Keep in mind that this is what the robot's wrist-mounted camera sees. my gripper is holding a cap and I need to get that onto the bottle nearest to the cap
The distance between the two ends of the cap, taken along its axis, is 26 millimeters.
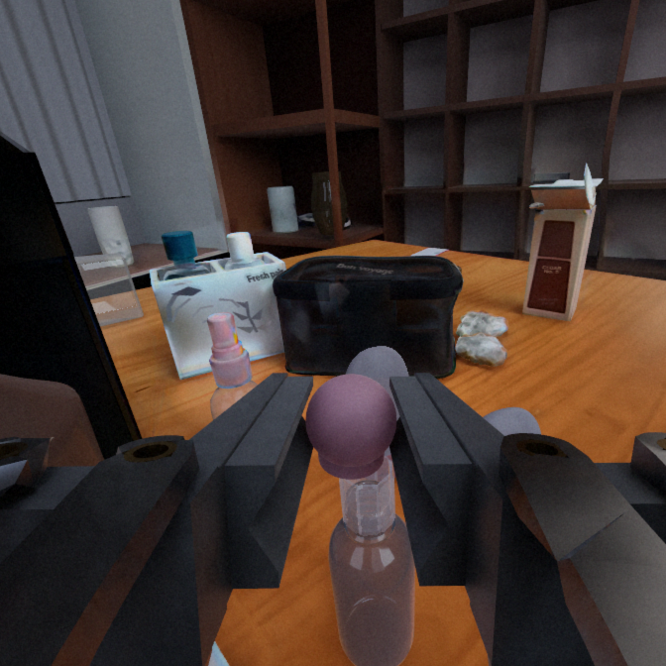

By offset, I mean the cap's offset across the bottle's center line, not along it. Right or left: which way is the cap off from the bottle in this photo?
It's off to the left.
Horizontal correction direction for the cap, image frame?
right
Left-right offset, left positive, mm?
4 mm
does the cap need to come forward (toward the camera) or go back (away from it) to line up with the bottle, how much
back, 7 mm
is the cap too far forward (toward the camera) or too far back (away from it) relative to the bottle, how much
too far forward, 7 mm
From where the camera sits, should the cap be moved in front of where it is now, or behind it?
behind
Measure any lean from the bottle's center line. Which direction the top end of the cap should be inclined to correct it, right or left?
It should be inclined to the left.
